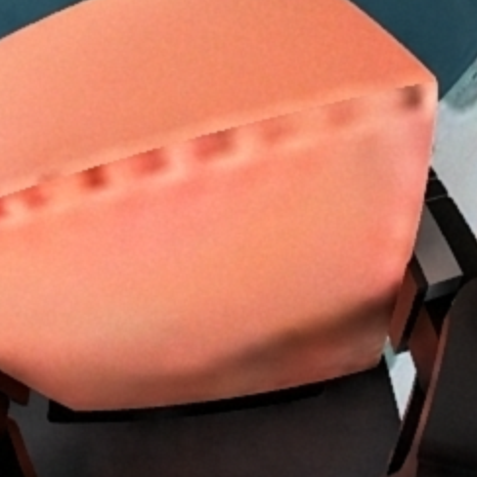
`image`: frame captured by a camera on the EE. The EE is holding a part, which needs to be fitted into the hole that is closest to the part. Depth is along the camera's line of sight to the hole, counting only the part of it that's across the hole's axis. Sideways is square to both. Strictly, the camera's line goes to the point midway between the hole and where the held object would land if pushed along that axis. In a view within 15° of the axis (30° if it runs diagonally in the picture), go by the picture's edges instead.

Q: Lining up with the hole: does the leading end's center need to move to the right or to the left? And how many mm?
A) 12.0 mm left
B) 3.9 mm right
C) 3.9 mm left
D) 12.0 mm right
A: A
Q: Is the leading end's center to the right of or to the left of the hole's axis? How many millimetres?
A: Right, 12.0 mm
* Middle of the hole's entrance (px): [169, 301]
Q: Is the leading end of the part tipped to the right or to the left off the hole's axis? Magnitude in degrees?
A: Left, 1°
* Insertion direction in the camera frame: [0.32, 0.64, 0.70]
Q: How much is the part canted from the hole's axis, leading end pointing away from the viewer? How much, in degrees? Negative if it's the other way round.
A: 0
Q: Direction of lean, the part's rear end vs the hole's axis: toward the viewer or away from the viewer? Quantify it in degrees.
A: 0°
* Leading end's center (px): [207, 279]
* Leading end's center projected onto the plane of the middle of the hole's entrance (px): [213, 290]
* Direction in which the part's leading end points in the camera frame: [0.31, 0.66, 0.69]
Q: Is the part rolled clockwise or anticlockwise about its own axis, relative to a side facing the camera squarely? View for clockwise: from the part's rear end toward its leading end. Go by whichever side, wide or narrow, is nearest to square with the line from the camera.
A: Clockwise
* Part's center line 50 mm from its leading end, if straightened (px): [128, 133]
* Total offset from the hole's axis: 13.1 mm
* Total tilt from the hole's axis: 1°
